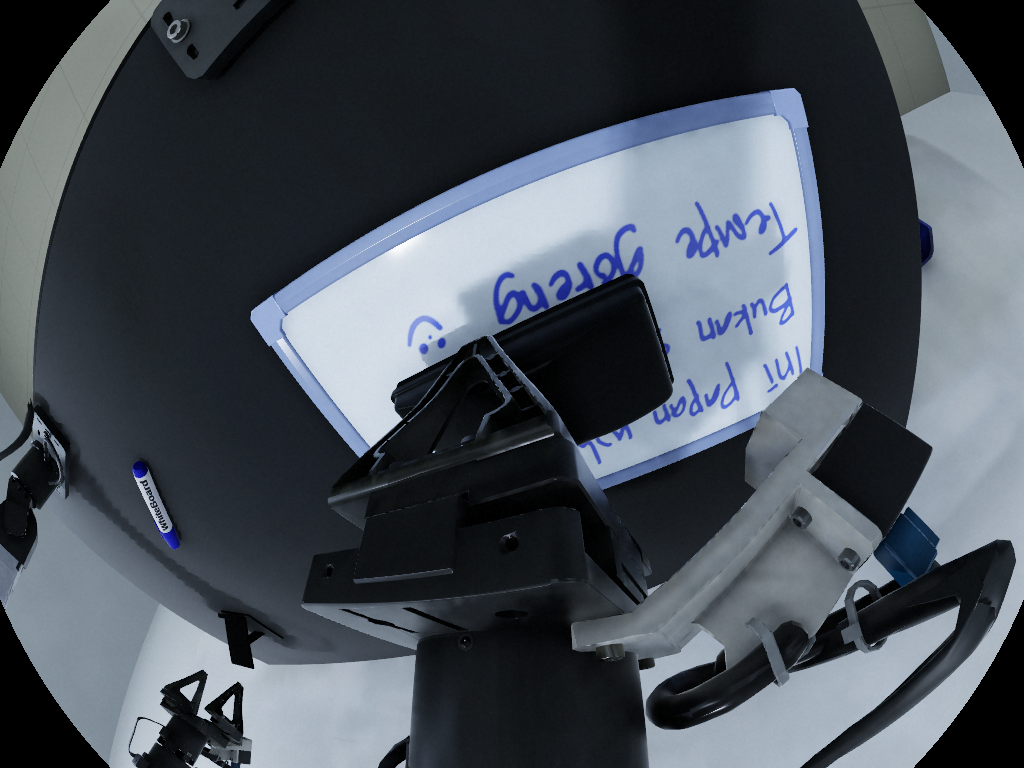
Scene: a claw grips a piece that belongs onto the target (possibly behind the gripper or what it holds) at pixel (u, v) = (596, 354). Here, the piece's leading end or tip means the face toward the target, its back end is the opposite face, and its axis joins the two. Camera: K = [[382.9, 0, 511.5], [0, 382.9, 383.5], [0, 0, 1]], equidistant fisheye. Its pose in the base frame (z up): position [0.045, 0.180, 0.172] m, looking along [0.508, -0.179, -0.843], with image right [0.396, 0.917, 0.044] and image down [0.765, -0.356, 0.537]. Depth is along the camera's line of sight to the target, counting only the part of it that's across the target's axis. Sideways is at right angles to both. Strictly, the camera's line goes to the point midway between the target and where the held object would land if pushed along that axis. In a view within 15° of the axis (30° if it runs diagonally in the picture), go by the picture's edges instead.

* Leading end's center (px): (533, 378)
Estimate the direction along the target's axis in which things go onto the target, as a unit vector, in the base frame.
[0.00, 0.00, -1.00]
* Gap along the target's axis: 26.0 mm
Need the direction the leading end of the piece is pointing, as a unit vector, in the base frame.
[-0.10, 0.04, -0.99]
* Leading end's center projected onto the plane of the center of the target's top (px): (528, 350)
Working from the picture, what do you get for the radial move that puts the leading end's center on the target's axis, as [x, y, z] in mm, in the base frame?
[16.3, 30.0, 0.0]
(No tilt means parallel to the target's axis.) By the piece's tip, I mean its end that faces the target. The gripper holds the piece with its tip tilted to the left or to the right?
The tip is tilted to the right.
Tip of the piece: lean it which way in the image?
Left
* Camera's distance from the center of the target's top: 19.1 cm
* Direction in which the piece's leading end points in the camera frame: [-0.04, -0.62, 0.78]
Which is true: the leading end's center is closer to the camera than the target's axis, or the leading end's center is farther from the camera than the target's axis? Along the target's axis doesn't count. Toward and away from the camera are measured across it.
Closer
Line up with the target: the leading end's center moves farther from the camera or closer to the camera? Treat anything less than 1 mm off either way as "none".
Farther
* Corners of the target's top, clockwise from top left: (273, 318), (789, 110), (810, 390), (441, 528)
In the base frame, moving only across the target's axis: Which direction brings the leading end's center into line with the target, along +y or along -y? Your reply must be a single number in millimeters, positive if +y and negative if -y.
30.0
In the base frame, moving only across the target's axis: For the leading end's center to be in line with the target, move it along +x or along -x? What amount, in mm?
+x, 16.3 mm
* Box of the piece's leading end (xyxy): [393, 270, 667, 457]
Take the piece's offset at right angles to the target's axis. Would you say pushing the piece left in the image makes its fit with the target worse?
Yes
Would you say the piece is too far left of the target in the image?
Yes
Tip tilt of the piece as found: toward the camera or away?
As found, the tip is tilted 6° toward the camera.
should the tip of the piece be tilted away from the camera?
yes
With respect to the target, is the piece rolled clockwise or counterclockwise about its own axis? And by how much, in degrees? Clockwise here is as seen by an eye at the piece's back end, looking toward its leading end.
Counterclockwise, 5 deg
